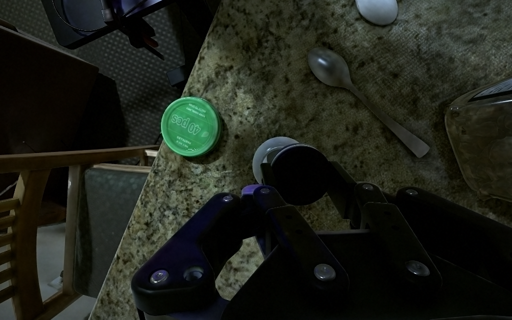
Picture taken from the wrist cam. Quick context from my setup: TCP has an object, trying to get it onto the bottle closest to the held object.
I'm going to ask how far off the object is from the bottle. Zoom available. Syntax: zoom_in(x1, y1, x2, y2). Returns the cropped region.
zoom_in(230, 100, 370, 240)
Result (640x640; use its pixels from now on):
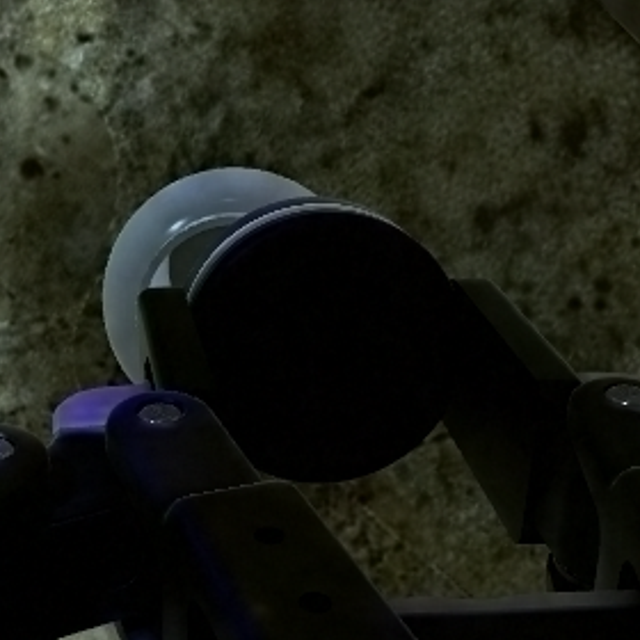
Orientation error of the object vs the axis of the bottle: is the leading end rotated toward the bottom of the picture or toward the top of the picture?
up
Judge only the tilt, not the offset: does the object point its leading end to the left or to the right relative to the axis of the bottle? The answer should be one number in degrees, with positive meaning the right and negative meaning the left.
-7
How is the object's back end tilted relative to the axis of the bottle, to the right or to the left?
right
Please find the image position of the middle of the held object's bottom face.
[307, 326]
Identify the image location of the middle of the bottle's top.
[235, 315]
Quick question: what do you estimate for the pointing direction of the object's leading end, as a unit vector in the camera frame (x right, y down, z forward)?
[-0.03, -0.23, 0.97]
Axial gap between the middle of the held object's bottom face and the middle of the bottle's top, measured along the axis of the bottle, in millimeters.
Unclear from nearly end-on: roughly 18 to 38 mm. A side view would help.
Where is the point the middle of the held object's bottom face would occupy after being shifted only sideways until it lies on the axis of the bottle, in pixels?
[237, 332]
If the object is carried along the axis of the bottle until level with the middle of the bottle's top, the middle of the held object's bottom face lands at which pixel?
[297, 309]
